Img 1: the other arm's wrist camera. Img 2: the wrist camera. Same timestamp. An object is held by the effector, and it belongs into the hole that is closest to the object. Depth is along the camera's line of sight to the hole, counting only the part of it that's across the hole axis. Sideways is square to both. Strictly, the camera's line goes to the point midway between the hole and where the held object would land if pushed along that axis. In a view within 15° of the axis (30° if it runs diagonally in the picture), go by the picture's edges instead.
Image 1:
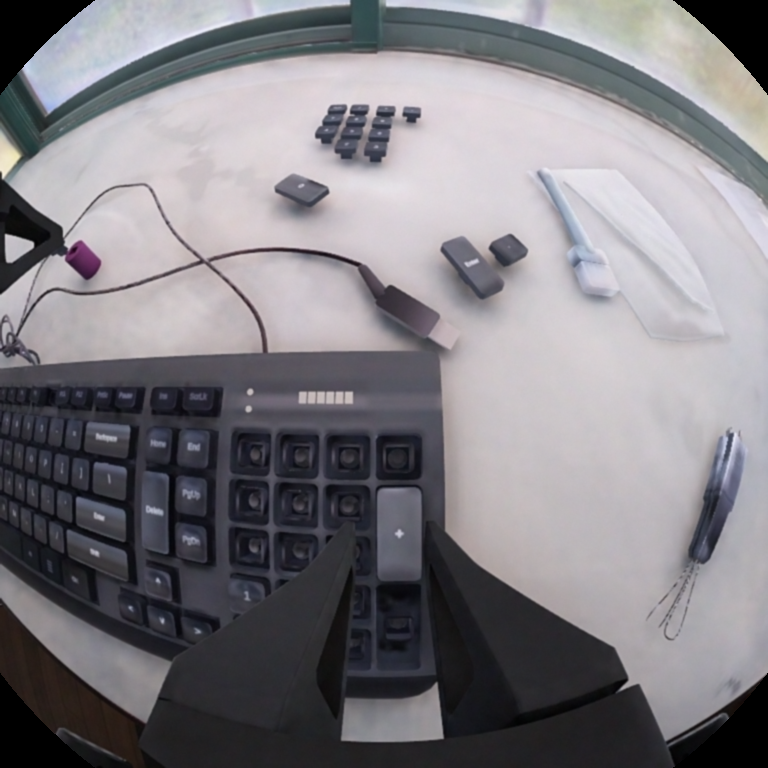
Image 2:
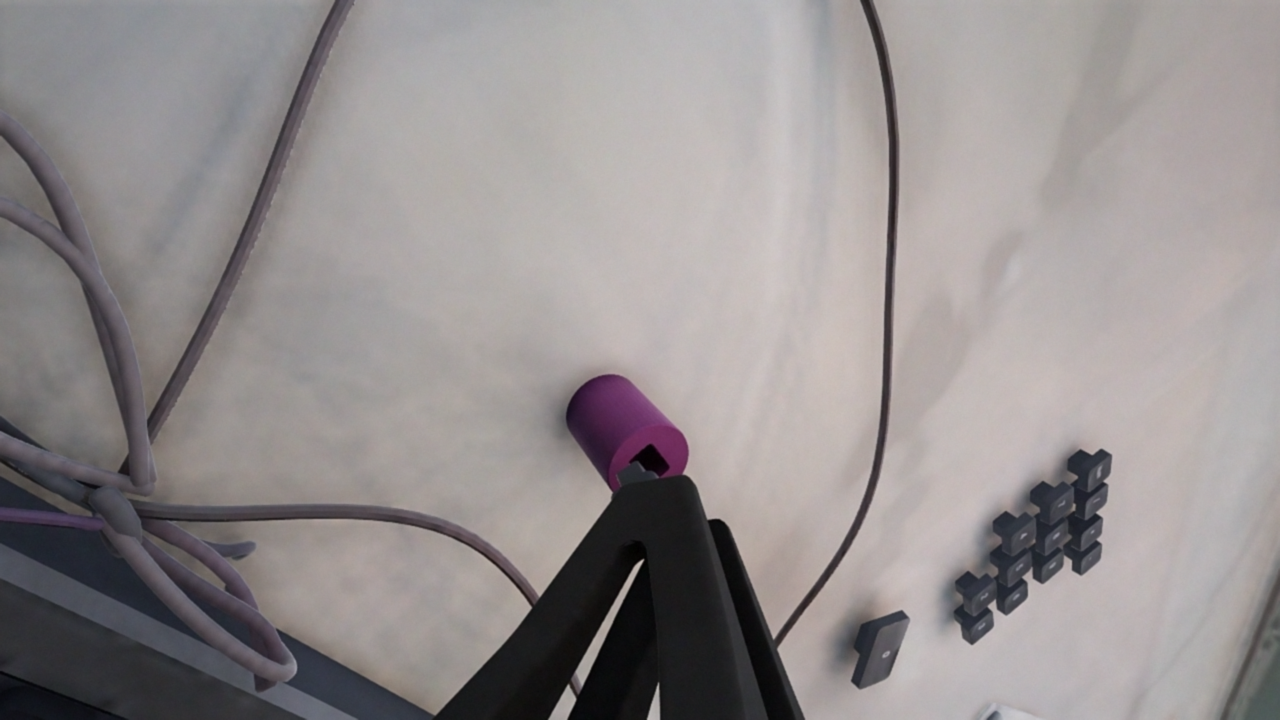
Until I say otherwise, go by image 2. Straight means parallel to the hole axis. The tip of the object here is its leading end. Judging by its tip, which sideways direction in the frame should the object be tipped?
Left
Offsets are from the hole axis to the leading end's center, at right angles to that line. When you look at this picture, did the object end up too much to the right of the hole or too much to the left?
left
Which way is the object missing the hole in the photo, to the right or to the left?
It's missing it to the left.
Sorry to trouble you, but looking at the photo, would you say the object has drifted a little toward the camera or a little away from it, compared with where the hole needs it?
toward
